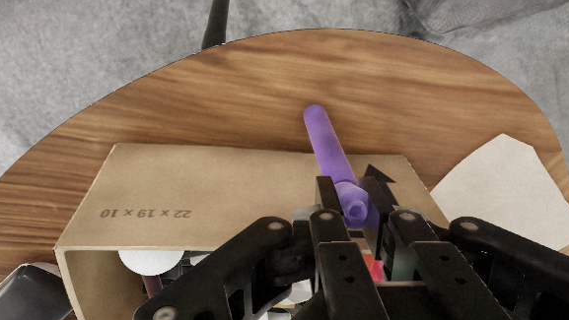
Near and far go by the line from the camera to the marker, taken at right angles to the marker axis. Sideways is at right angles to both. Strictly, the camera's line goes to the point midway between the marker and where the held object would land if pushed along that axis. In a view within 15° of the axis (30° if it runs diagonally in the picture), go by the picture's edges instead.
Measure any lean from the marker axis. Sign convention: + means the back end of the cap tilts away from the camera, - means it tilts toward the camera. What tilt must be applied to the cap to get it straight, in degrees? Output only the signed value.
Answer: +25
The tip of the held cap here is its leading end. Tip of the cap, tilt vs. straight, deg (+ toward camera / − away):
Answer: -25°
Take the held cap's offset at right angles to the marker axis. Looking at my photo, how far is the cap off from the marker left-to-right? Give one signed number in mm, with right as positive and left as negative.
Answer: -1 mm
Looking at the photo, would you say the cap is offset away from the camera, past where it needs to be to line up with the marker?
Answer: No
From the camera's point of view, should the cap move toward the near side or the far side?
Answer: Toward the far side.
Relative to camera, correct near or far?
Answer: Far
